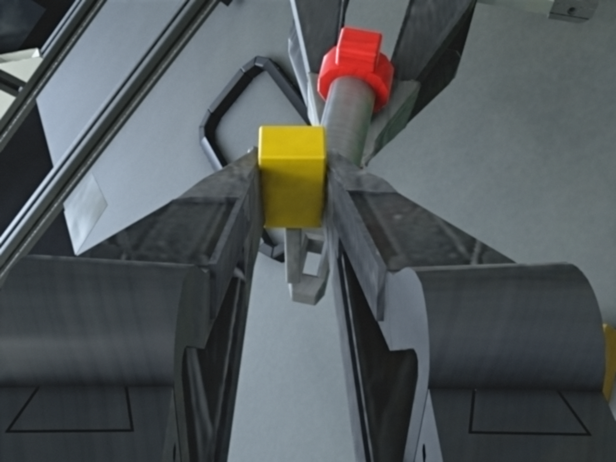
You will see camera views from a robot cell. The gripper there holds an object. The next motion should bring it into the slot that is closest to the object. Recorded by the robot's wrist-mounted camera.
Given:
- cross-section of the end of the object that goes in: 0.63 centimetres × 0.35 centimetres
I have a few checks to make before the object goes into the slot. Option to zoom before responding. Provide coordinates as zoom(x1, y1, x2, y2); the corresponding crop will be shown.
zoom(200, 190, 390, 380)
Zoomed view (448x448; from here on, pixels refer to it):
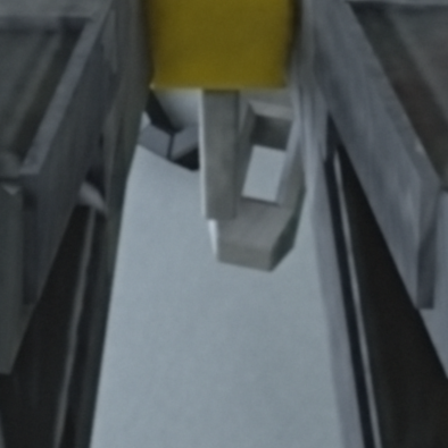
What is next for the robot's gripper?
Tilt the object's tail end 5 degrees towards the camera, pivoting on its leading end. Twist it 13 degrees clockwise, as seen from its tail end. Move the object 4.3 mm right and 6.8 mm away from the camera. Then push it straight in.
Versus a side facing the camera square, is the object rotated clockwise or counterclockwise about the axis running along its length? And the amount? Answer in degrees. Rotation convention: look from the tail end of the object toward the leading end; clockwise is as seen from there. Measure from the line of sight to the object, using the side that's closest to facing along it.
1 degree clockwise
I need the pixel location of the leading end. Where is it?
(220, 205)
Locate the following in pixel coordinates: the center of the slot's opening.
(265, 153)
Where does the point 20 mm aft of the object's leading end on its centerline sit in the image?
(219, 90)
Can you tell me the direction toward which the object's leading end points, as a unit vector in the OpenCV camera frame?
[-0.01, 0.56, 0.83]
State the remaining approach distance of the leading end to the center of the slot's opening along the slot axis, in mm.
1.6 mm
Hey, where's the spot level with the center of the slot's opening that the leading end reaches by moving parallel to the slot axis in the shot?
(220, 212)
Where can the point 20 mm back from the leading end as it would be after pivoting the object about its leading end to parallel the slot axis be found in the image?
(221, 106)
